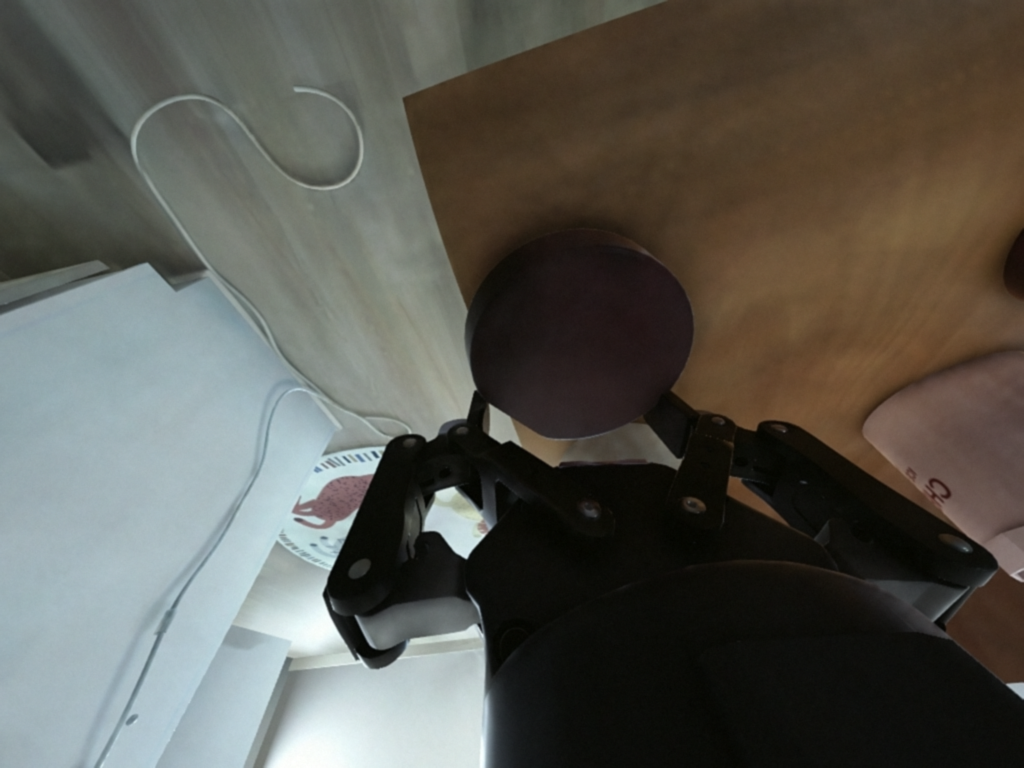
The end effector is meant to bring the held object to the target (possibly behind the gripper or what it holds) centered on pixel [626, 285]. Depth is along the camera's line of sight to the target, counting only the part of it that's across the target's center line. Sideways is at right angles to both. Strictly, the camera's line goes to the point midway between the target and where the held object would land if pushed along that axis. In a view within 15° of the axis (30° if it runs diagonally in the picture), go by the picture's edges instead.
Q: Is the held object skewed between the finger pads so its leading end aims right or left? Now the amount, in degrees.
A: Left, 1°

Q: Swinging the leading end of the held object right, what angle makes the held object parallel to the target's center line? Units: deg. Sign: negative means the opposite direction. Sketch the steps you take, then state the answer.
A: Leading end at (567, 345)
10 mm back along its center line: (571, 358)
If it were straight, that would be at (571, 357)
The difference has a component of 0.5 px left
At about 2.29 px/mm, that's 0.5 / 2.29 = 0.2 mm
Its rear end leans asin(0.2 / 10) = 1° that way, so its leading end points right
Answer: -1

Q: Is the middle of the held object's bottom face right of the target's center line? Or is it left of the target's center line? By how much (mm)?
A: Left, 34.8 mm

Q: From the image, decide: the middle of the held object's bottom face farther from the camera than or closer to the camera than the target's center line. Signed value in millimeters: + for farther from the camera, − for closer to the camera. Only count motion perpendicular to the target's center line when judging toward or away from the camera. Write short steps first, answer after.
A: Leading end at (567, 345), target at (626, 285)
Gap along the axis ≈ 8.0 mm
Pushed straight on, it lands at (563, 336)
Its miss has a component of 11.2 px farther from the camera
Scale that way ≈ 1.84 px/mm
Offset = 11.2 / 1.84 = 6.1 mm
Answer: 6.1

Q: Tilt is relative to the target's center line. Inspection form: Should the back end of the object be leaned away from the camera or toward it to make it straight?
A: The back end should be leaned 2° toward the camera.

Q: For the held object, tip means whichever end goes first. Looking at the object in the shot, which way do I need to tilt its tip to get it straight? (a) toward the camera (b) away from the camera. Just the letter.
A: b

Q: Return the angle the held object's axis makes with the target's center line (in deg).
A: 2°
